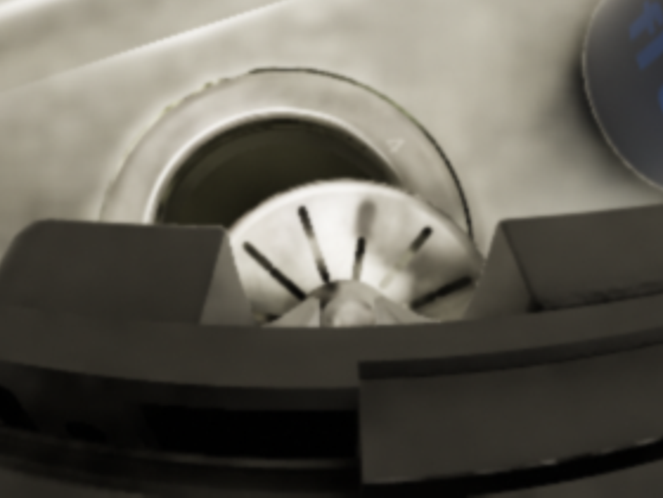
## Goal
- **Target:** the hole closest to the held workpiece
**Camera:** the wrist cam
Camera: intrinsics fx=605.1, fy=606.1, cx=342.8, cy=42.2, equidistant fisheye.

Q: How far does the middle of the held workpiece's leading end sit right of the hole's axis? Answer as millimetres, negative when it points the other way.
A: +18.9

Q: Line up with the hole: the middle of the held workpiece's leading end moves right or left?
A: Left

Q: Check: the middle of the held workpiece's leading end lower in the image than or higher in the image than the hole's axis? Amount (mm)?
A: 26.0 mm lower

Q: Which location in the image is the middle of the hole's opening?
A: (281, 244)

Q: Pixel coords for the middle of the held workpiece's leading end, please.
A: (345, 331)

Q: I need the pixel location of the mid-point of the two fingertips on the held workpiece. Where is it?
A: (344, 309)

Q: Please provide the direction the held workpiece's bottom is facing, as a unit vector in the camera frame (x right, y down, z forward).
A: [-0.03, 0.51, 0.86]

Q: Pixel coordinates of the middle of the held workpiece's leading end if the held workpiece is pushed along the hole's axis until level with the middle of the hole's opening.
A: (344, 330)
